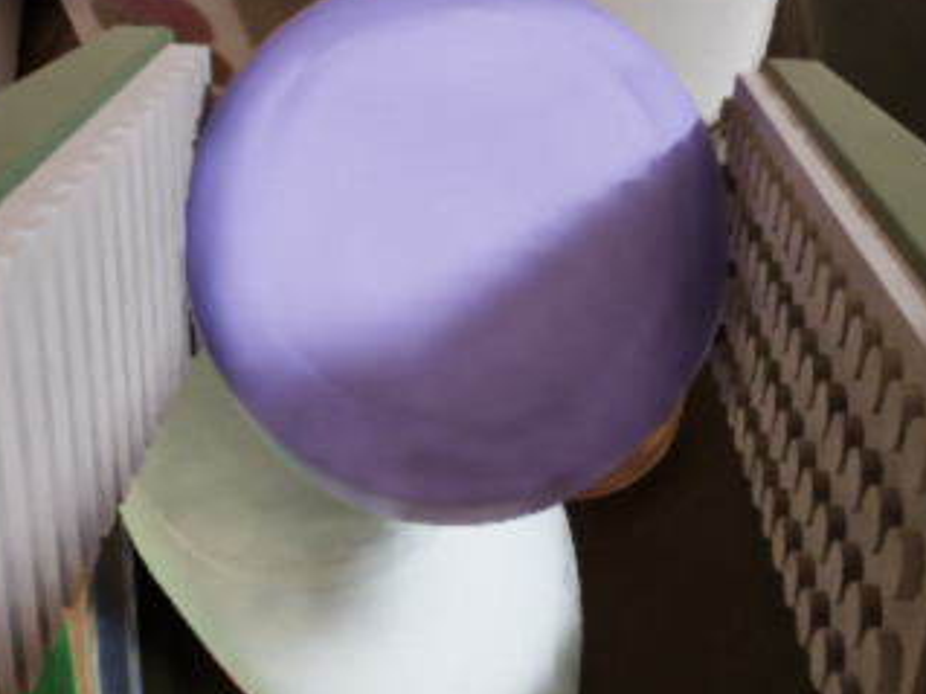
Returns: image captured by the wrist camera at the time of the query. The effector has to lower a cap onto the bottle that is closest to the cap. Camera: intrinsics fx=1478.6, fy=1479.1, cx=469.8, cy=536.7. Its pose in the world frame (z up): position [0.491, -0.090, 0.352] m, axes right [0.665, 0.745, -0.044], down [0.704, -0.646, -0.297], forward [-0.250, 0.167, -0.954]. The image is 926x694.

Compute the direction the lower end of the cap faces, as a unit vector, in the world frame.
[-0.20, 0.08, -0.98]

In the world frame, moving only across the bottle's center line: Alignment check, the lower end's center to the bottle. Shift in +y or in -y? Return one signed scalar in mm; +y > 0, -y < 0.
-12

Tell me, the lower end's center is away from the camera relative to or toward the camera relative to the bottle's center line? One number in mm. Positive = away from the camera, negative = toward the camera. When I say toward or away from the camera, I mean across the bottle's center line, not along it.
-9

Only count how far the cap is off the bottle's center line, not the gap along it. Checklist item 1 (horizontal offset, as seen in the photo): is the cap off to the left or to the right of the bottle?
Right

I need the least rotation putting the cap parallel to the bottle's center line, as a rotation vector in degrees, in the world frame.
[-5, -11, 0]

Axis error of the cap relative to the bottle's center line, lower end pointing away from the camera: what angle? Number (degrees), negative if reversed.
12

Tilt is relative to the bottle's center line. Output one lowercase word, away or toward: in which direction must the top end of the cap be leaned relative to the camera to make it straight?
away

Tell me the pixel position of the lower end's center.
(454, 278)

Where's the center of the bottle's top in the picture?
(286, 378)

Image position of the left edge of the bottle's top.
(108, 425)

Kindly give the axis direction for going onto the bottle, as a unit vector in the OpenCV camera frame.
[0.04, 0.30, 0.95]

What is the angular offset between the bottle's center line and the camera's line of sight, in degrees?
25°

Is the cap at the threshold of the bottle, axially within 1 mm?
no

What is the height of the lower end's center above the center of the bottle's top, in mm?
29 mm

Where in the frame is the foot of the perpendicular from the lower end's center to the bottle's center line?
(231, 244)

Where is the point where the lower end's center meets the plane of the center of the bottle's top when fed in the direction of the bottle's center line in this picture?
(469, 409)
